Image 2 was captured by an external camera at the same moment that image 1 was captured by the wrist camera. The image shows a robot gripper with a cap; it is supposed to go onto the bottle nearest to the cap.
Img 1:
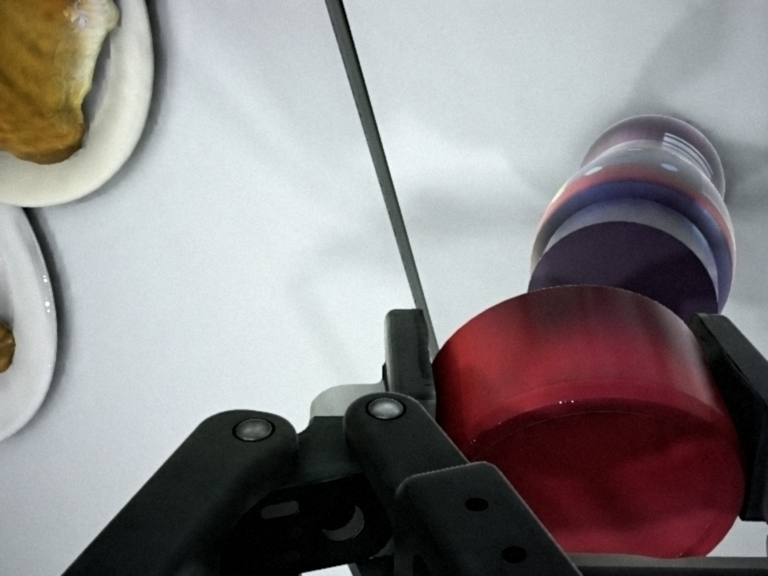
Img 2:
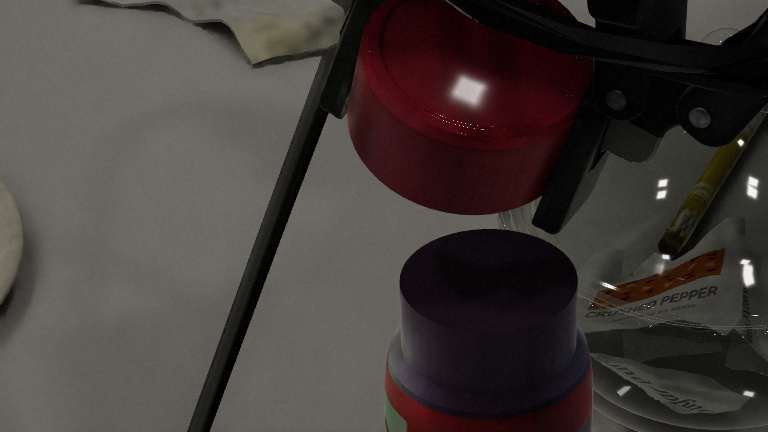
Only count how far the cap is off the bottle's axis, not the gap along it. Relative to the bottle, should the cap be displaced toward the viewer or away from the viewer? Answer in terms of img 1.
Toward the viewer
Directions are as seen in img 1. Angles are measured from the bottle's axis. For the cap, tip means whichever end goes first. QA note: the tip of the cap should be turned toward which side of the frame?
Right
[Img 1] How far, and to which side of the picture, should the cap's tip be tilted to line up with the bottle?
19° to the right
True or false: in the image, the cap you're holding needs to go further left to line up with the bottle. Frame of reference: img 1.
False
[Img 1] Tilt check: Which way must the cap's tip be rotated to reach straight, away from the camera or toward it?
The tip must be rotated 10° away from the camera.
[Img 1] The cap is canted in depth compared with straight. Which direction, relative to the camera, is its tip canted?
Toward the camera
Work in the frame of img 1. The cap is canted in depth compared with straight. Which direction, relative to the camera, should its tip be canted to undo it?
Away from the camera
